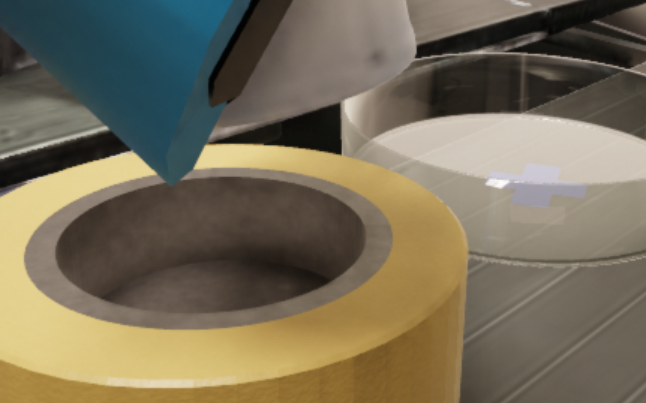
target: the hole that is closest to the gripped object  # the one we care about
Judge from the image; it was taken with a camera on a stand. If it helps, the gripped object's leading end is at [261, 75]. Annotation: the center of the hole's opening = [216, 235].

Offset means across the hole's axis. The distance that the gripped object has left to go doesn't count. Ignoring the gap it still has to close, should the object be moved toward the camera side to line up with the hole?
No
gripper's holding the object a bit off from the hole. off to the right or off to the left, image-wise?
to the right
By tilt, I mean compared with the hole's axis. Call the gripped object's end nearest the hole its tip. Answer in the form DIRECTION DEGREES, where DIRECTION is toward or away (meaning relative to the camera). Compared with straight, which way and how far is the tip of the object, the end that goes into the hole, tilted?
toward 3
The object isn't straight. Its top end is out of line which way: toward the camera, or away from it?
away
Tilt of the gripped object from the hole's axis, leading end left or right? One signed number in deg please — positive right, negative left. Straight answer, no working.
10
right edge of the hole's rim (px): [365, 228]
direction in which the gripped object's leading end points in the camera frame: [0.13, 0.91, 0.40]
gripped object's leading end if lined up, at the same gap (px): [207, 60]
